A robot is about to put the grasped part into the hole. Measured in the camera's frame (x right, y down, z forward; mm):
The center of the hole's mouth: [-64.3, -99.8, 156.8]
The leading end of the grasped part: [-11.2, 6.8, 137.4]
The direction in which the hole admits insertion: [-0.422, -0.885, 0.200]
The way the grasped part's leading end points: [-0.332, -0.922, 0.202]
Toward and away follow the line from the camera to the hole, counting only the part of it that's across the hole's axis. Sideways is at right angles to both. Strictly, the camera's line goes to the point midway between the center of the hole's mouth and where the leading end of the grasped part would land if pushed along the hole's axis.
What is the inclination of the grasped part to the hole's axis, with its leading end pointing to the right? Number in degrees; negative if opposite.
6
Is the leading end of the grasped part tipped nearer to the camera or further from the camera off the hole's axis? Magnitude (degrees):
0 degrees
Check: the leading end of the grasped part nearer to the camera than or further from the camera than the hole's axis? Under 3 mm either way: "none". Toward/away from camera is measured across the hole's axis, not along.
Further
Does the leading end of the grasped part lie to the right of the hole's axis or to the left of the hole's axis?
Right
